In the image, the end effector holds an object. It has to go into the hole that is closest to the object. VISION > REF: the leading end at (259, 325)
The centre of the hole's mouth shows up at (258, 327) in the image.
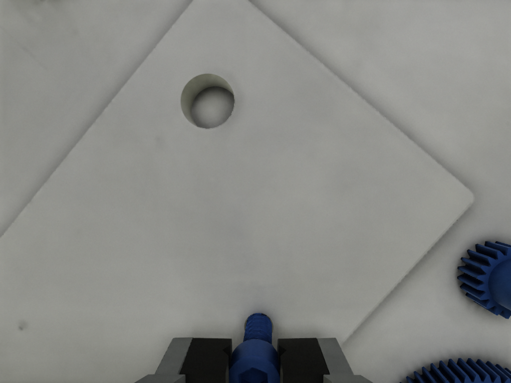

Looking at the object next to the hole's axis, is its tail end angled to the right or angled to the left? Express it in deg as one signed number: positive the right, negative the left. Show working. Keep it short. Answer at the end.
Leading end at (259, 325)
20 mm back along its center line: (255, 362)
If it were straight, that would be at (255, 360)
The difference has a component of 0.1 px to the left
At about 3.95 px/mm, that's 0.1 / 3.95 = 0.0 mm
Its tail end leans asin(0.0 / 20) = 0° that way
Answer: 0
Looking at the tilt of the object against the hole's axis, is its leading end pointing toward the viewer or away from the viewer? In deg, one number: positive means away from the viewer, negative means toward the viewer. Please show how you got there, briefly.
If it were straight, the object would be seen about 25° from end-on
It's seen about 26° from end-on
Its tail end leans 26 - 25 = 1° away from the viewer, so its leading end points toward the viewer
Answer: -1
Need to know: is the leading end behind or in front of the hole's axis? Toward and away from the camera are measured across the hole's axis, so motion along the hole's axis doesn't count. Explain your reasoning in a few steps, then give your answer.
Leading end at (259, 325), hole at (258, 327)
Gap along the axis ≈ 0.3 mm
Pushed straight in, it lands at (259, 324)
Its miss has a component of 2.8 px toward the viewer
Scale that way ≈ 3.1 px/mm
Offset = 2.8 / 3.1 = 0.9 mm
Answer: in front
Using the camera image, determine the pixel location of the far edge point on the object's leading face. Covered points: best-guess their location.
(257, 337)
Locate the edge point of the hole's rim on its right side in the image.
(273, 329)
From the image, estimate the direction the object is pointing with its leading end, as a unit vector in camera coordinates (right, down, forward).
[0.06, -0.06, 1.00]
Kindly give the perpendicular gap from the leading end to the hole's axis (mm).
0.9 mm
